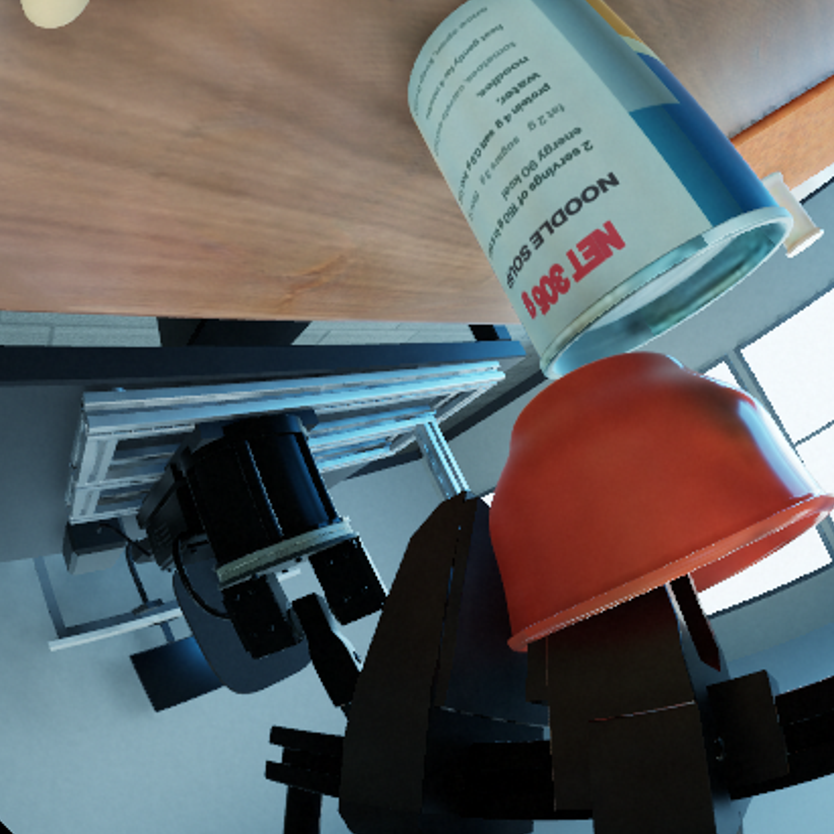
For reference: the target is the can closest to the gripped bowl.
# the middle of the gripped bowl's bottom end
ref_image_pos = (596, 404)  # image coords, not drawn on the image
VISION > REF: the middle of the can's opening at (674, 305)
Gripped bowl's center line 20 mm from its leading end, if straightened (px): (657, 514)
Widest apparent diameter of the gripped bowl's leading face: 183 px
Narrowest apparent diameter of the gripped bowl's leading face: 84 px
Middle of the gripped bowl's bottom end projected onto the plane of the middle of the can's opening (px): (560, 337)
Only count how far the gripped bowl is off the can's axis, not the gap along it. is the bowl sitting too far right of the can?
no
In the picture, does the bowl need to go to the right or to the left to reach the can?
It needs to go to the right.
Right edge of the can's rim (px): (783, 236)
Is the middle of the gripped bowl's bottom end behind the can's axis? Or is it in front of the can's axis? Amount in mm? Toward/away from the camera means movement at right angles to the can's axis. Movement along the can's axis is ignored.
Hard to tell from this view: somewhere between 38 mm in front and 27 mm in front. I'd look again from closer, or from another side.
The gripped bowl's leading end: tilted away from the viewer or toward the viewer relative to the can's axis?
Away
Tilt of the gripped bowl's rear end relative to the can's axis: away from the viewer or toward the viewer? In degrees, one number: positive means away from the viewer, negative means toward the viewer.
-23
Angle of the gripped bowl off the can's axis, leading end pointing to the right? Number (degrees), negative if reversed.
1
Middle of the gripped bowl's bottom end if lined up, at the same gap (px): (703, 353)
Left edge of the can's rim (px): (557, 375)
